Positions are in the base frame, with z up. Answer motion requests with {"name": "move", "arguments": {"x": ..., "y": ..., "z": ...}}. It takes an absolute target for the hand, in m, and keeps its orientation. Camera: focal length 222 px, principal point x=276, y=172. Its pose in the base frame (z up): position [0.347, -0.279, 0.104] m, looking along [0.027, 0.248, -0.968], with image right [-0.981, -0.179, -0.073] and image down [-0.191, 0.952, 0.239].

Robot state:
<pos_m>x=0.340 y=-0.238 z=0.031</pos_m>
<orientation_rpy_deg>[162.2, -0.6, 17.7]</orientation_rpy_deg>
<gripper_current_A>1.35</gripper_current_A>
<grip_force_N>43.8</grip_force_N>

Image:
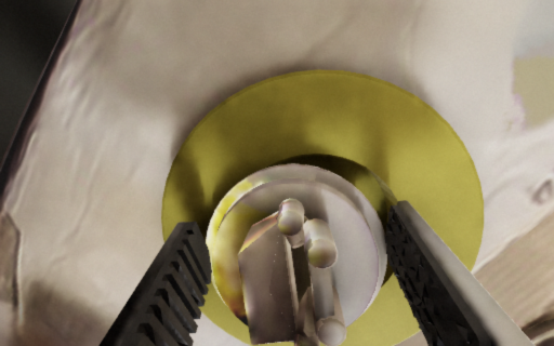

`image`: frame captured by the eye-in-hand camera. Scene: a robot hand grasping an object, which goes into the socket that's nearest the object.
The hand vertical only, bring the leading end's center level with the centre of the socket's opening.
{"name": "move", "arguments": {"x": 0.340, "y": -0.238, "z": 0.026}}
